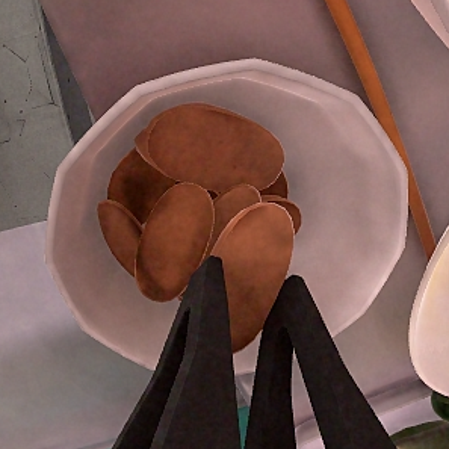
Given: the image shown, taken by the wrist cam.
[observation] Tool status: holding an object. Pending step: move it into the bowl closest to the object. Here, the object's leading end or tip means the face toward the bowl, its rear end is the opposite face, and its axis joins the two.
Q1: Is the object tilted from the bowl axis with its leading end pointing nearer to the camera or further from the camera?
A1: further
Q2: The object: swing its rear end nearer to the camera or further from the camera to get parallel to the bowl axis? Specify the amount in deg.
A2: 10.2 degrees further
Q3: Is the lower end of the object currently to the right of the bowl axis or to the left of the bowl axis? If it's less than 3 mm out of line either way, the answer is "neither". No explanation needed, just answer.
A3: neither
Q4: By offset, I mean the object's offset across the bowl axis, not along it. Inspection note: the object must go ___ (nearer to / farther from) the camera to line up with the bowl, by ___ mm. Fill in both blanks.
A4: Nearer to, 6.7 mm
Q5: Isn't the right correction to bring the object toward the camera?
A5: Yes
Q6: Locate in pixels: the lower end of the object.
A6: (239, 283)
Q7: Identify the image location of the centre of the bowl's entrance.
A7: (236, 253)
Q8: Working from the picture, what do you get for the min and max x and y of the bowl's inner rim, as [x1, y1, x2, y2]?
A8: [53, 70, 401, 374]
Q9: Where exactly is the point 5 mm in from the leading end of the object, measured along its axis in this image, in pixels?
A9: (243, 290)
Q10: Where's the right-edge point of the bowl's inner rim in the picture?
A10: (405, 208)
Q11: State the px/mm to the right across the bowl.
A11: 3.3
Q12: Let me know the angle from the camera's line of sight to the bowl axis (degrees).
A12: 36.3
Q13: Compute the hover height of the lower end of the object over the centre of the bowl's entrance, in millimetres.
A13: 5.7
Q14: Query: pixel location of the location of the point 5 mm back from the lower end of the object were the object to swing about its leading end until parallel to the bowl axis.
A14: (241, 293)
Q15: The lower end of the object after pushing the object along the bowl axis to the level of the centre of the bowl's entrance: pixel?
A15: (235, 271)
